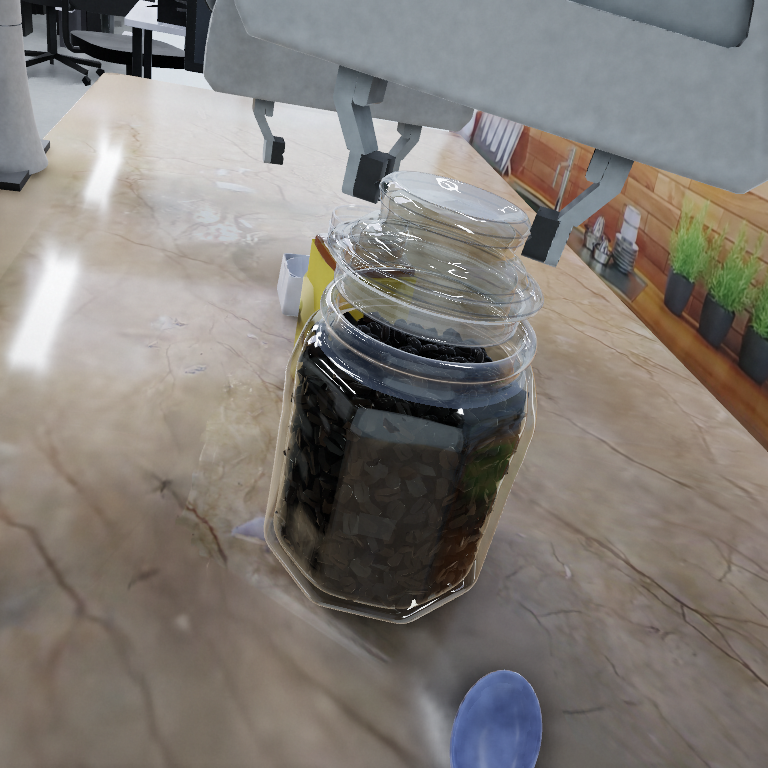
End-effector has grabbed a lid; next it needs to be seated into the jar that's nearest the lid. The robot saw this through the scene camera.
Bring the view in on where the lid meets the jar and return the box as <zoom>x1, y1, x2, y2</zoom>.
<zoom>260, 110, 620, 470</zoom>
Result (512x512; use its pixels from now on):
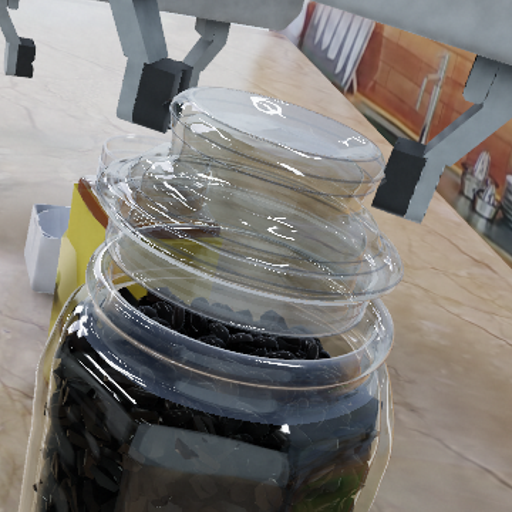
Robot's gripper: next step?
Tilt the lid's upper end 4° left and 3° towards the camera, pivoting on its bottom. Shift the lid 0.0039 m right and 0.0021 m away from the camera. Then guide it straight in.
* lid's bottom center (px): [234, 273]
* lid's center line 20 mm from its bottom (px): [254, 212]
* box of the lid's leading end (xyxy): [104, 217, 361, 340]
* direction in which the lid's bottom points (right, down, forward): [-0.26, 0.84, 0.47]
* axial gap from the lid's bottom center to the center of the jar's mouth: 0.0043 m
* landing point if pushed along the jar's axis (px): [231, 286]
